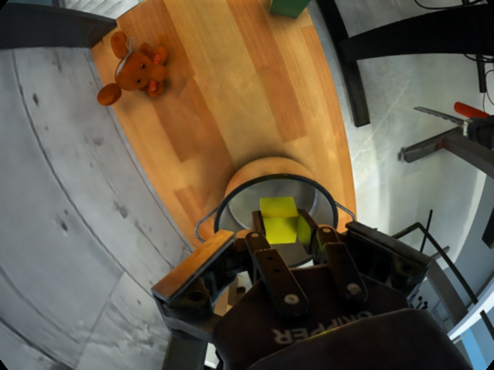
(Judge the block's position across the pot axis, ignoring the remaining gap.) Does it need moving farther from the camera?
Yes.

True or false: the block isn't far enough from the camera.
True

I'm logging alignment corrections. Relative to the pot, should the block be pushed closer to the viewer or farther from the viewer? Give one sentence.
It should be pushed farther from the viewer.
